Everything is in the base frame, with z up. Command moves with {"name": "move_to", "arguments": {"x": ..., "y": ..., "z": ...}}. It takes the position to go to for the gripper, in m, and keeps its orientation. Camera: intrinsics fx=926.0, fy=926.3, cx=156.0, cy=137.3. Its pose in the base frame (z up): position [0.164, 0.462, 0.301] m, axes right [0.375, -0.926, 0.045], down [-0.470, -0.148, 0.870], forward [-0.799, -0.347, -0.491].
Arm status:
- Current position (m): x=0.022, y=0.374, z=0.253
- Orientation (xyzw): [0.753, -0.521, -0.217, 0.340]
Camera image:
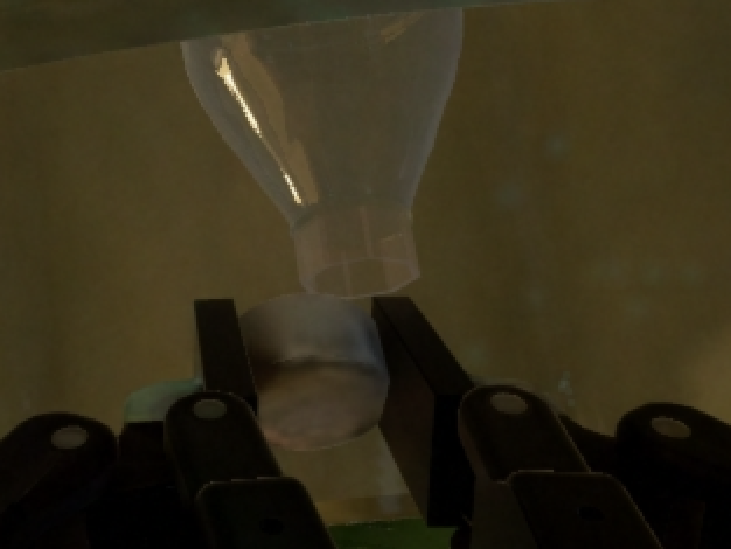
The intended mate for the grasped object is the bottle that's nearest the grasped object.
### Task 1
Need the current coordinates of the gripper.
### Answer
x=0.022, y=0.374, z=0.253

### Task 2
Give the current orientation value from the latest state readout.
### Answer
[0.753, -0.521, -0.217, 0.340]
